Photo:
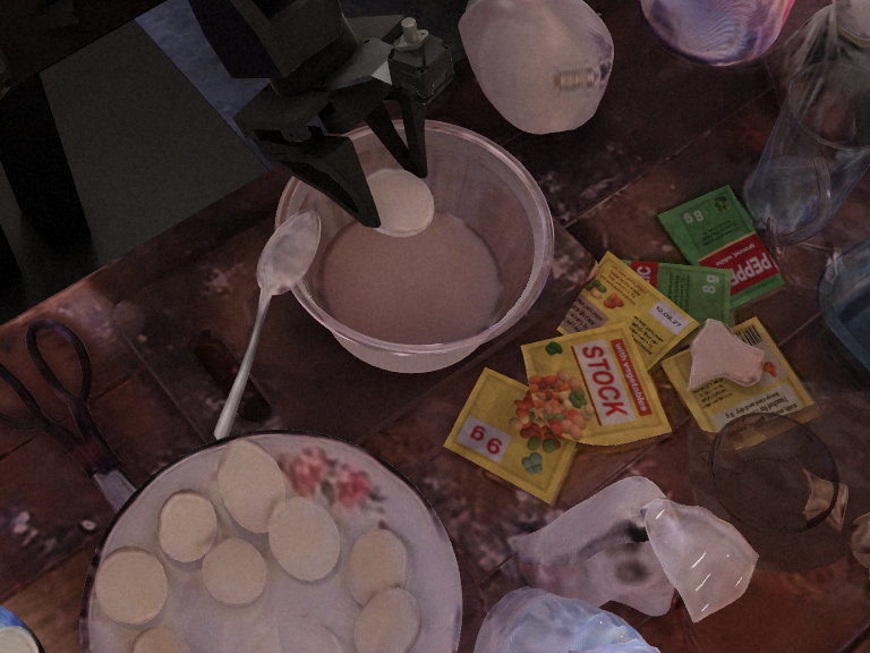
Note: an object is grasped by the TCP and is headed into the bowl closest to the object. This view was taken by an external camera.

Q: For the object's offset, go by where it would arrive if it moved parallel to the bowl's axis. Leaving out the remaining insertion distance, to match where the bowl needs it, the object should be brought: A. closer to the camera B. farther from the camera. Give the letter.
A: A
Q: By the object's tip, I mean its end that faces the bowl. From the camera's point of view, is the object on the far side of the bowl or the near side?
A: The far side
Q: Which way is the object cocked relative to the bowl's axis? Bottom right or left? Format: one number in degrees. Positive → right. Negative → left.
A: 0
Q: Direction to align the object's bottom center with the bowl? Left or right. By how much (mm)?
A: right, 14 mm
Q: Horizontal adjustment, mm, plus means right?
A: 14 mm
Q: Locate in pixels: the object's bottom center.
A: (394, 203)
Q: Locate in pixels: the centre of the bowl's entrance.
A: (415, 229)
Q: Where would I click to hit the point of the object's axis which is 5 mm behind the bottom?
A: (395, 199)
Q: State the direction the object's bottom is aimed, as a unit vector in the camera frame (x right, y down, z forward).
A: [-0.07, 0.47, 0.88]
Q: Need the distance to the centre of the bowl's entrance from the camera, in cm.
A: 77.9 cm
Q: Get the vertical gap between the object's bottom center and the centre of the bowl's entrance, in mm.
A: 14 mm
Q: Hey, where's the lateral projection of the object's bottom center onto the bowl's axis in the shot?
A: (416, 216)
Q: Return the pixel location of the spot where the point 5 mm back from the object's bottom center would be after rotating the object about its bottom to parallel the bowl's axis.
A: (395, 199)
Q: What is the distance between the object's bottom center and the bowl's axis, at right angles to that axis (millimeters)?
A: 17 mm
